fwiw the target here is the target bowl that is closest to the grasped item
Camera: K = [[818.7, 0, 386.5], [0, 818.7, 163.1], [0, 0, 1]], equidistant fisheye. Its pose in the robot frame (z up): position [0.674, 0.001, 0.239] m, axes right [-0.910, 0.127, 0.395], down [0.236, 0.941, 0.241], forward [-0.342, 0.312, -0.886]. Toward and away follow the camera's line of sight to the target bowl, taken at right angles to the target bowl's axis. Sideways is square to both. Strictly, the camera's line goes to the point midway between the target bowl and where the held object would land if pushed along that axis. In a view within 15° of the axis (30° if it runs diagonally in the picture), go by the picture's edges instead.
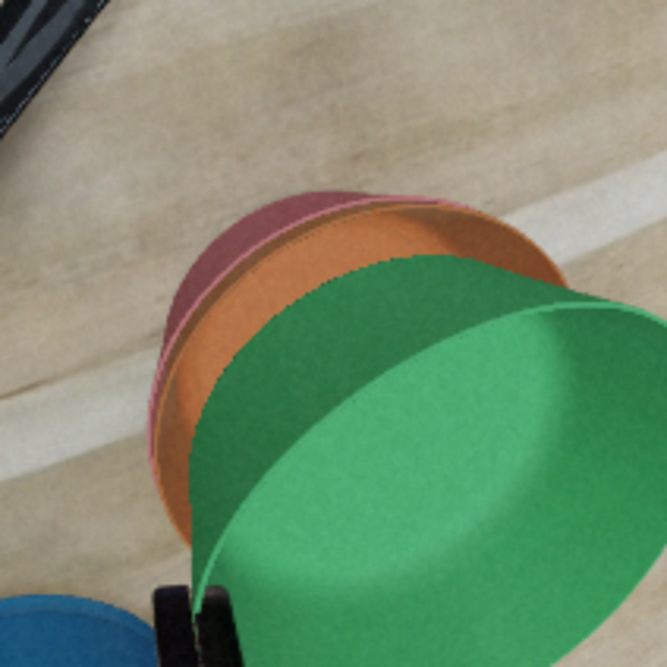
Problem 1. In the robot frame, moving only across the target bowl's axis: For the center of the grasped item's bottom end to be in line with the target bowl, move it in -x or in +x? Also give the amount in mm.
-x, 4.5 mm
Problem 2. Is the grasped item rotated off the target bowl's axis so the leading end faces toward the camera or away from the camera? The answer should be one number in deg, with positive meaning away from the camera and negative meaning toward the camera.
-6
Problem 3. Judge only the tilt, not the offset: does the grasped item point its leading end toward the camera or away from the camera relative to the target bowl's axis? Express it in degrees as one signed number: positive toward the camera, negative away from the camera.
+6
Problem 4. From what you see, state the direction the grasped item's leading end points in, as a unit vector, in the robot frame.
[0.03, -0.09, -1.00]
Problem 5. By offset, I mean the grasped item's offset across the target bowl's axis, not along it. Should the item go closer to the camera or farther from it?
Farther
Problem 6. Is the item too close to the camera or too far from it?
Too close
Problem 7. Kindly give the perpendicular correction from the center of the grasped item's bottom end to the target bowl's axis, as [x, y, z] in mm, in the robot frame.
[-4.5, 6.1, 0.0]
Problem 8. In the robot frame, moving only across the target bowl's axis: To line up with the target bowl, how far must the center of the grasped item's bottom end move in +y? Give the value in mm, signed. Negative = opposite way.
+6.1
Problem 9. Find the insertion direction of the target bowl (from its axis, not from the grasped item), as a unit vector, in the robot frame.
[0.00, 0.00, -1.00]
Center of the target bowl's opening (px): [389, 428]
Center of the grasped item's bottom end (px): [384, 433]
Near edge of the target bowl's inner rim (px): [264, 262]
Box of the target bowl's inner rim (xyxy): [159, 209, 578, 600]
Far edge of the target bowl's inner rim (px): [481, 543]
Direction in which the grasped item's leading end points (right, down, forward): [-0.44, -0.32, 0.84]
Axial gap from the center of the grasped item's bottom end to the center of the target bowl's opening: 8.9 mm
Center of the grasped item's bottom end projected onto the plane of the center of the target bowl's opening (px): [370, 415]
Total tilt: 6°
